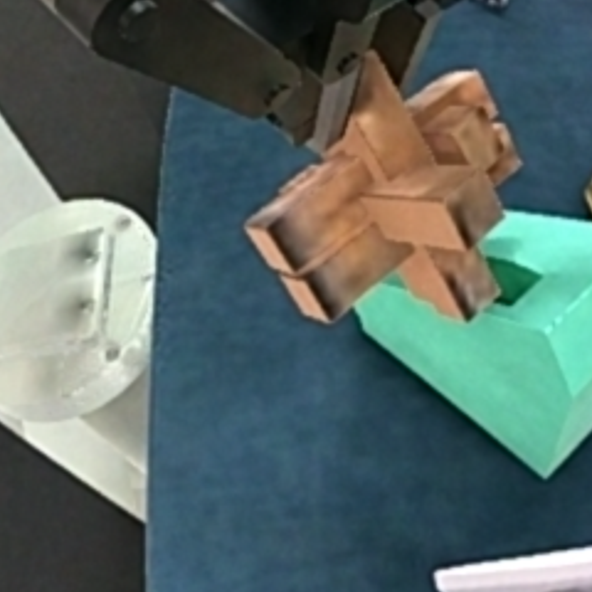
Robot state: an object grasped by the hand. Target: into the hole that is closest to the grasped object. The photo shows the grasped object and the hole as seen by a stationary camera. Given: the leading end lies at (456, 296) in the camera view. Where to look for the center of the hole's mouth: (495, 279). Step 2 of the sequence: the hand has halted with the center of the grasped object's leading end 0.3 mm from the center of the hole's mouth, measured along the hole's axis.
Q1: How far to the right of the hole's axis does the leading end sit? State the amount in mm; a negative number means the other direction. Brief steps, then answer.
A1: Leading end at (456, 296), hole at (495, 279)
Gap along the axis ≈ 0.3 mm
Pushed straight in, it lands at (456, 297)
Its miss has a component of 43.4 px to the left
Scale that way ≈ 3.58 px/mm
Offset = 43.4 / 3.58 = 12.1 mm
Final answer: -12.1
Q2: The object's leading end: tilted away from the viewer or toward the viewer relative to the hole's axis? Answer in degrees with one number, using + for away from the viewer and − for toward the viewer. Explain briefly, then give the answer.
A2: If it were straight, the object would be seen about 61° from end-on
It's seen about 60° from end-on
Its tail end leans 61 - 60 = 1° toward the viewer, so its leading end points away from the viewer
Final answer: +1
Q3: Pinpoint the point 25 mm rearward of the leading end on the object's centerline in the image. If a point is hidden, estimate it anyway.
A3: (417, 223)
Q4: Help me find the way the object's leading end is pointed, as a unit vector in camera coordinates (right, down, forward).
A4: [0.47, 0.69, 0.55]
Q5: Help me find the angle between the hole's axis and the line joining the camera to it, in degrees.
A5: 61
